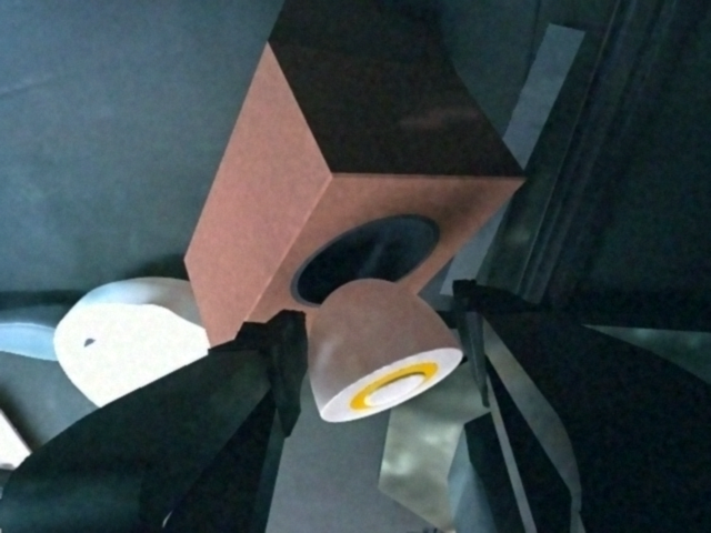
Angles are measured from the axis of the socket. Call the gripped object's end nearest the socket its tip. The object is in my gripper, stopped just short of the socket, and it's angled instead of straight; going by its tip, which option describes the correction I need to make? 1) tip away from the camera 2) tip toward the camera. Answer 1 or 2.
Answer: 2
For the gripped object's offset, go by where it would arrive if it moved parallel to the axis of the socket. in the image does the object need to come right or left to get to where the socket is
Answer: right
